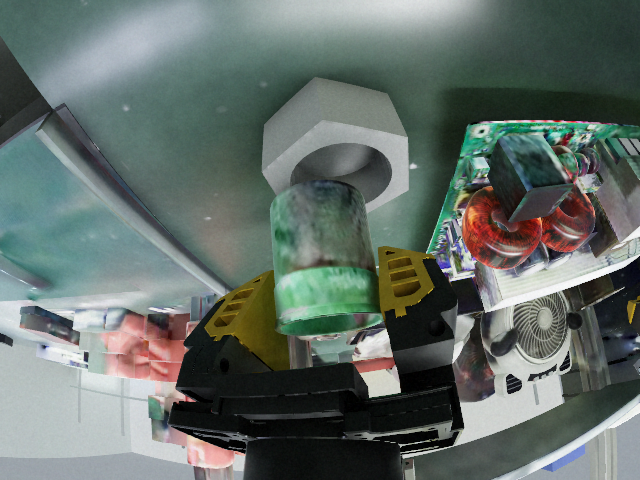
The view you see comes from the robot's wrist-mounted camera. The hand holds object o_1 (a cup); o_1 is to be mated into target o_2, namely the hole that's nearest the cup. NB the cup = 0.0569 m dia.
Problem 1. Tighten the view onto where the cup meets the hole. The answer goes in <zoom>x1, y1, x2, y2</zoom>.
<zoom>210, 50, 490, 330</zoom>
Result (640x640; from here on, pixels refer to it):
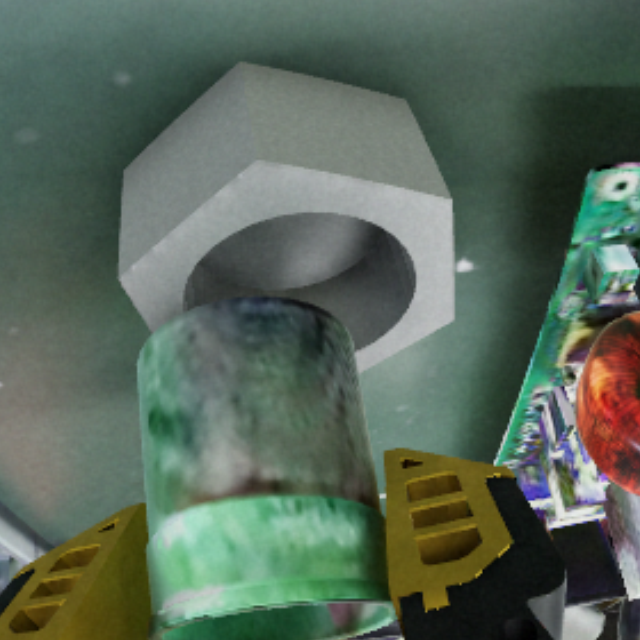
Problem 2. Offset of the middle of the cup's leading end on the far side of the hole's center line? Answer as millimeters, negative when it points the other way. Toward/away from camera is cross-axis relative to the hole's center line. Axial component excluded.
15
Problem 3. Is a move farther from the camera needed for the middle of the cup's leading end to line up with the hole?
no
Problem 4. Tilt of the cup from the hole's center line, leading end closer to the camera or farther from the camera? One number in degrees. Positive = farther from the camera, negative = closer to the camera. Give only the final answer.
-2.0
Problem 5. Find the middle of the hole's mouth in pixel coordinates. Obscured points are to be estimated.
(301, 300)
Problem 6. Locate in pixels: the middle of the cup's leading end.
(245, 360)
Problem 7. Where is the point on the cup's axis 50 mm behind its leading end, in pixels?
(267, 542)
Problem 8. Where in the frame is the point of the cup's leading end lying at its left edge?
(140, 377)
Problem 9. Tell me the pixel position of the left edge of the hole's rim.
(184, 317)
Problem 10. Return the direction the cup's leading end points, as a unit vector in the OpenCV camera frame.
[-0.10, -0.88, 0.46]
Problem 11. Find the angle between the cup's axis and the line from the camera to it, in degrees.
56.5 deg
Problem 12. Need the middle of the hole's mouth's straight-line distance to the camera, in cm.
16.7 cm
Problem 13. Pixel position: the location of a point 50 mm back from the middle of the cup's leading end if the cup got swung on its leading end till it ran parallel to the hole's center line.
(265, 540)
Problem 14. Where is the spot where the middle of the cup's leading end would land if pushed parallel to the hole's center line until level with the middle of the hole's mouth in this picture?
(244, 344)
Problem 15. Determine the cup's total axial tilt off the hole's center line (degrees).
2.0 deg
